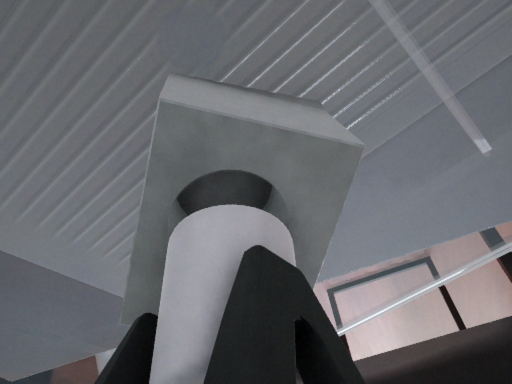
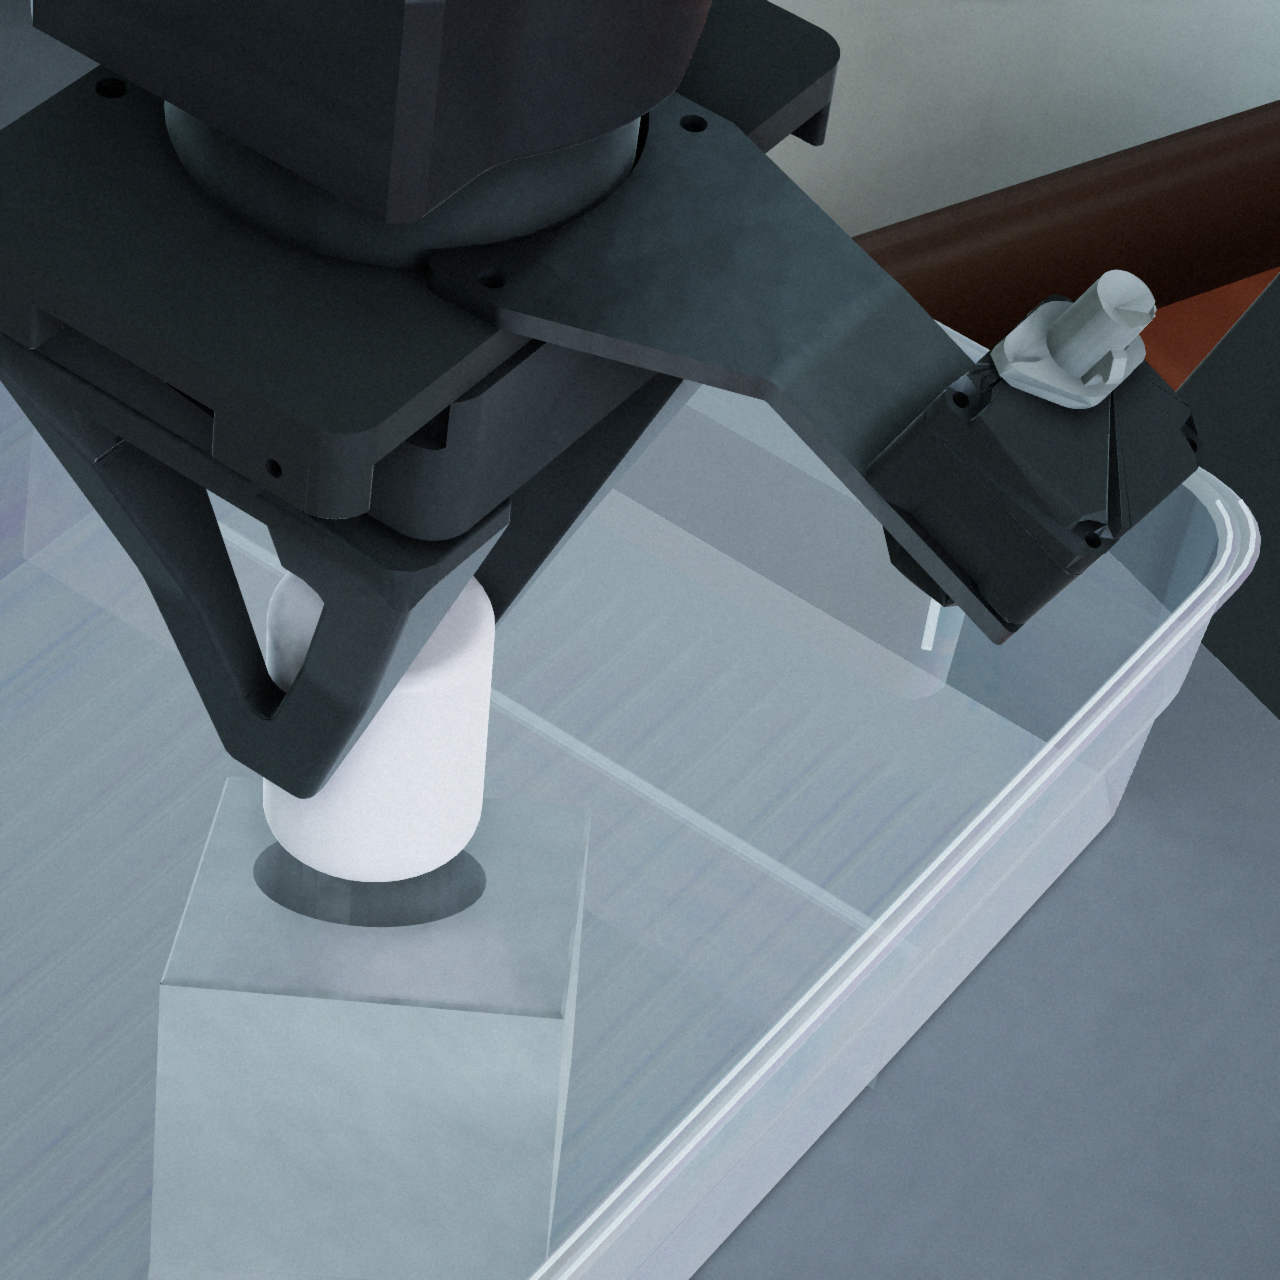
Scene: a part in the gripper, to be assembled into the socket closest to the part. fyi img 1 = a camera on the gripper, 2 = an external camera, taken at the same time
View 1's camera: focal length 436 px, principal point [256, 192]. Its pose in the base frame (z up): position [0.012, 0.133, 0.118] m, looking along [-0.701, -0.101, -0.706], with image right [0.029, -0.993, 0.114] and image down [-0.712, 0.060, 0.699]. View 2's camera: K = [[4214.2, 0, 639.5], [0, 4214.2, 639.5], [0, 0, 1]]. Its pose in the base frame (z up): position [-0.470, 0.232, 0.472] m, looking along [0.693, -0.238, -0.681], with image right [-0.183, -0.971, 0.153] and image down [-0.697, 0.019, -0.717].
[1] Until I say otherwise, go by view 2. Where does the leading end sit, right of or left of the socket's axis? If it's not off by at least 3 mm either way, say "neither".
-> neither
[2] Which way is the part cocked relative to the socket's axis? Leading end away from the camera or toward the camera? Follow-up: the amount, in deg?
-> Away, 20°
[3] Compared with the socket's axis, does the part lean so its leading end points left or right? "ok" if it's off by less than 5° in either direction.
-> ok
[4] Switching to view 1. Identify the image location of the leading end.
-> [231, 244]
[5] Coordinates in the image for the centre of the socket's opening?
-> [229, 226]
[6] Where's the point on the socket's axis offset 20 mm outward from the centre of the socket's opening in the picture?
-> [234, 267]
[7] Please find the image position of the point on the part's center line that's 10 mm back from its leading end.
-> [231, 278]
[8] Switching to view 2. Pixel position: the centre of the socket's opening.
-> [369, 874]
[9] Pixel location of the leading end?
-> [372, 809]
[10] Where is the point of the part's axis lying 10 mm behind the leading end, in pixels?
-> [374, 758]
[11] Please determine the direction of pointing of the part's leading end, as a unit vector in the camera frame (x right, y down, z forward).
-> [-0.08, 0.73, 0.68]
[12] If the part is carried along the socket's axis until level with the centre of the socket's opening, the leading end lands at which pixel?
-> [368, 874]
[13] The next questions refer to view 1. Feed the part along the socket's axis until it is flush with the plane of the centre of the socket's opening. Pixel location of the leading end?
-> [228, 226]
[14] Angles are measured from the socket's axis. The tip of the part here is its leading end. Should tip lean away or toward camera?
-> away
